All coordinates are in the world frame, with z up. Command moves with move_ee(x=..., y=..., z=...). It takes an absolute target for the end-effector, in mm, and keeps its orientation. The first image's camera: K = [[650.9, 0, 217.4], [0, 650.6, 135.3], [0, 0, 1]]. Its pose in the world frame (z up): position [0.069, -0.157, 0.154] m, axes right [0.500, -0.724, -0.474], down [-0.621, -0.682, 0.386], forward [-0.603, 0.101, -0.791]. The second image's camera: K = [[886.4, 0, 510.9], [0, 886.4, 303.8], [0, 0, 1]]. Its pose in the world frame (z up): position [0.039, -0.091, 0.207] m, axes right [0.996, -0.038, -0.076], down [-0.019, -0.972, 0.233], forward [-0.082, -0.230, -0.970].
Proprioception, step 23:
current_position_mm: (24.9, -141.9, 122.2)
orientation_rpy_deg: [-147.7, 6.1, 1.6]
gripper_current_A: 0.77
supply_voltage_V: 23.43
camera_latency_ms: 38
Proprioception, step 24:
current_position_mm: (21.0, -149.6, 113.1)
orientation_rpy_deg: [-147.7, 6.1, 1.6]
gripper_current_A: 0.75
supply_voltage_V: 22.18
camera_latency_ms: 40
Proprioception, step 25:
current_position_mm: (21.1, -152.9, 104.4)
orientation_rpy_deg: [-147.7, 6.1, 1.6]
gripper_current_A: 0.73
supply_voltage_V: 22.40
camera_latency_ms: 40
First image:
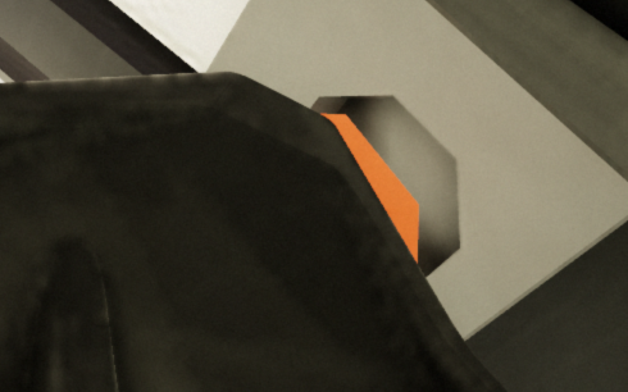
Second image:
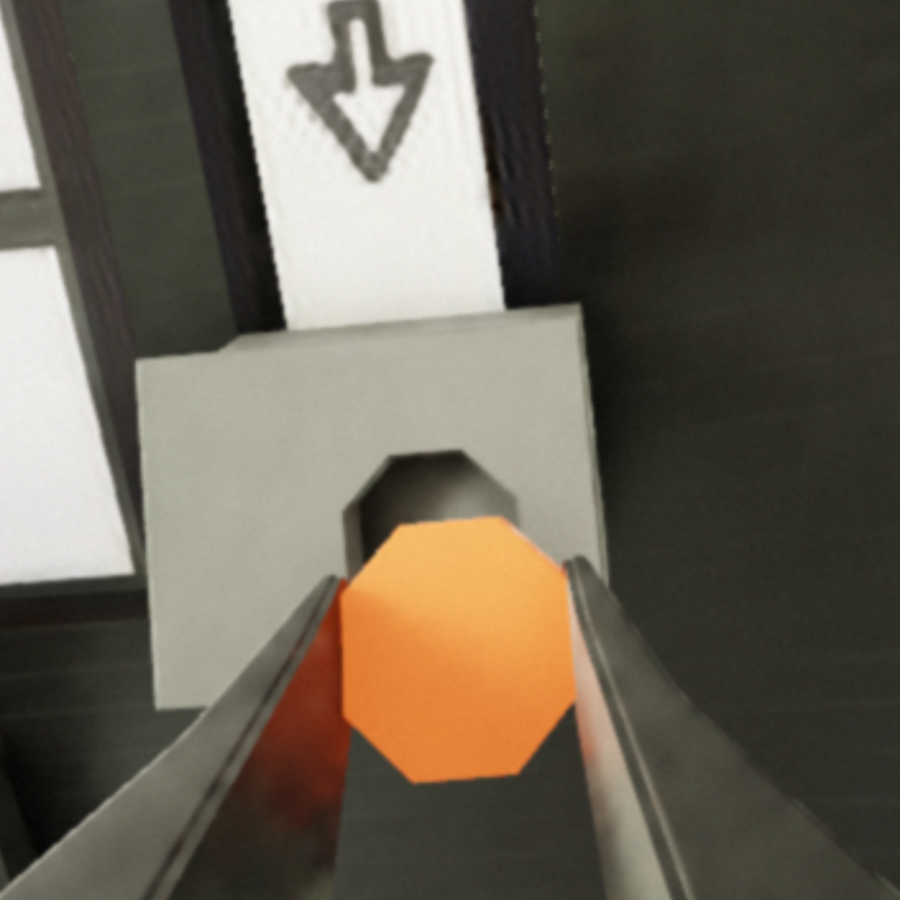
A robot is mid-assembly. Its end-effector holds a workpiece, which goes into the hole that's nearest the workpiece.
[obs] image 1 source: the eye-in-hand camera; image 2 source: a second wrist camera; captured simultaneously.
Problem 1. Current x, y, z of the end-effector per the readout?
(21.1, -152.9, 104.4)
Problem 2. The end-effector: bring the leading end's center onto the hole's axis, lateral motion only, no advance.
move_ee(x=10.1, y=-147.9, z=102.8)
